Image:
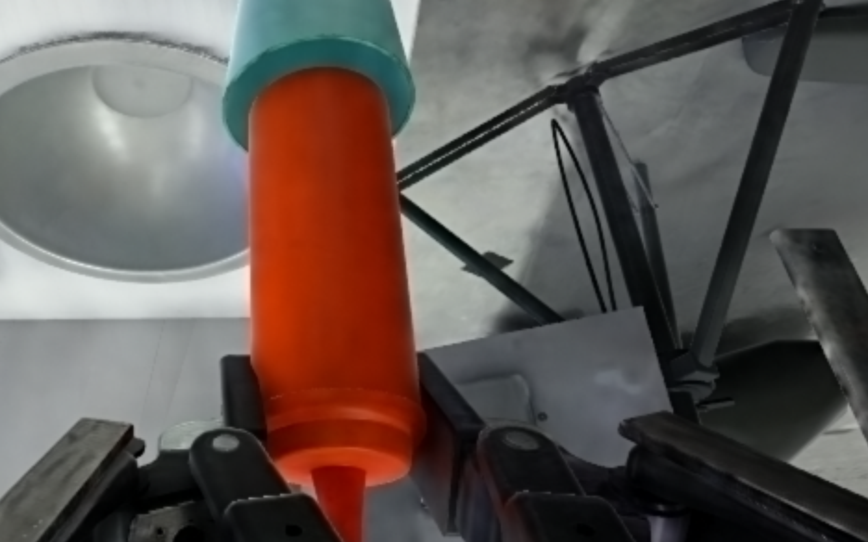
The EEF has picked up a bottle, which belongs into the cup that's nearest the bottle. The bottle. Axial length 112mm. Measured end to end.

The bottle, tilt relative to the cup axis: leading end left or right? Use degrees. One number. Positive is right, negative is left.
-1
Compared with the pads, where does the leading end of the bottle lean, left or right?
Right
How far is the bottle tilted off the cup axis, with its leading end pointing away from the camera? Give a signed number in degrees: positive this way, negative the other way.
0
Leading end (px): (316, 115)
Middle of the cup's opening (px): (315, 110)
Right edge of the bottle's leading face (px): (388, 107)
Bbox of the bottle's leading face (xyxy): [248, 63, 388, 159]
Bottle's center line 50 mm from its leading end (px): (326, 282)
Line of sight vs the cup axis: 47°
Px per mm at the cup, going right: 4.0
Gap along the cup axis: 1.4 mm
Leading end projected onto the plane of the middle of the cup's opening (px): (316, 111)
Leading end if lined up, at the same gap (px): (316, 114)
